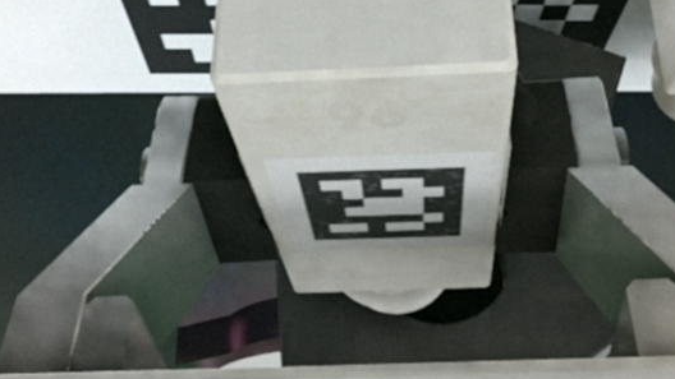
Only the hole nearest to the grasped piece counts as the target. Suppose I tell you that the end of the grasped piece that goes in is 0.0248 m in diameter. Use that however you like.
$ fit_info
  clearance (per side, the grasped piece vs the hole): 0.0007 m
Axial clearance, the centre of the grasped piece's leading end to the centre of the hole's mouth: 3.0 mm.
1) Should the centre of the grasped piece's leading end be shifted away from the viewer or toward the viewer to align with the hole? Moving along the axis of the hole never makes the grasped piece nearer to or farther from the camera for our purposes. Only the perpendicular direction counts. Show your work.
Leading end at [397, 263], hole at [440, 256]
Gap along the axis ≈ 3.0 mm
Pushed straight in, it lands at [397, 268]
Its miss has a component of 10.7 px toward the viewer
Scale that way ≈ 5.08 px/mm
Offset = 10.7 / 5.08 = 2.1 mm
Final answer: away

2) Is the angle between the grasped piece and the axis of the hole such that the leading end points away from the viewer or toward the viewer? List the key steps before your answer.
Leading end at [397, 263]
50 mm back along its center line: [380, 124]
If it were straight, that would be at [384, 149]
The difference has a component of 25.9 px away from the viewer
At about 6.61 px/mm, that's 25.9 / 6.61 = 3.9 mm
Its rear end leans asin(3.9 / 50) = 4° that way, so its leading end points toward the viewer
Final answer: toward

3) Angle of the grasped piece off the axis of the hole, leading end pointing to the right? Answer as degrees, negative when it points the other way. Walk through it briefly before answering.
Leading end at [397, 263]
50 mm back along its center line: [380, 124]
If it were straight, that would be at [384, 149]
The difference has a component of 3.5 px to the left
At about 7.35 px/mm, that's 3.5 / 7.35 = 0.5 mm
Its rear end leans asin(0.5 / 50) = 1° that way, so its leading end points to the right
Final answer: 1
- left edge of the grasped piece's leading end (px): [343, 265]
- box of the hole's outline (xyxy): [371, 192, 509, 324]
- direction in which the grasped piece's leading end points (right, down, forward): [0.07, 0.47, 0.88]
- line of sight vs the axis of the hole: 18°
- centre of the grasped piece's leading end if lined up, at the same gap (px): [440, 251]
